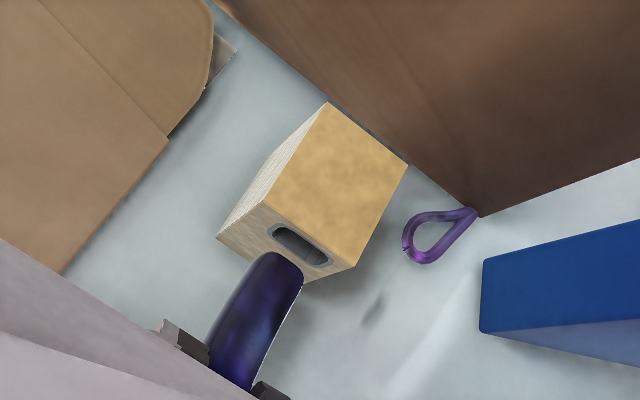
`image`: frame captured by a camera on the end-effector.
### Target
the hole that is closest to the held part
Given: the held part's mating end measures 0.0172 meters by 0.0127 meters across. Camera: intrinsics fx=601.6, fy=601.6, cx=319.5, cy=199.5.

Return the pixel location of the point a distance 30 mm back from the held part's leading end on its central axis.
(236, 345)
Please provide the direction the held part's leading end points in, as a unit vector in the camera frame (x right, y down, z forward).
[0.43, -0.75, 0.50]
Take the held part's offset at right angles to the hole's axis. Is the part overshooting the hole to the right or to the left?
left
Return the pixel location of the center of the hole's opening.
(299, 246)
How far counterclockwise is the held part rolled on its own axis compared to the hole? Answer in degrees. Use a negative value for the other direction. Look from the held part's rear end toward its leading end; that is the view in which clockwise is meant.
-1
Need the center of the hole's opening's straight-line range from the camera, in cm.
19.2 cm
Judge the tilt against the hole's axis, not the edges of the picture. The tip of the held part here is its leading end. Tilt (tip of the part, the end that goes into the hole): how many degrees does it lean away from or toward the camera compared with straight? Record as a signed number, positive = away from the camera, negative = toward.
4°
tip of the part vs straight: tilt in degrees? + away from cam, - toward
+4°
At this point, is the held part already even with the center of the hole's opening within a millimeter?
No
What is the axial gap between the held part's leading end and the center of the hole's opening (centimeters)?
0.70 cm
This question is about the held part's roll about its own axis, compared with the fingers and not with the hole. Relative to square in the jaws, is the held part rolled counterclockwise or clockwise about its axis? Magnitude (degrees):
Clockwise, 2 deg
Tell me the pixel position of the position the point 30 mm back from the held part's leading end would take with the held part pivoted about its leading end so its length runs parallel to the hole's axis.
(234, 345)
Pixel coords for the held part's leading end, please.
(284, 261)
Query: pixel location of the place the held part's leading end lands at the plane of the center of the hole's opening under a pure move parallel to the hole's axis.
(294, 243)
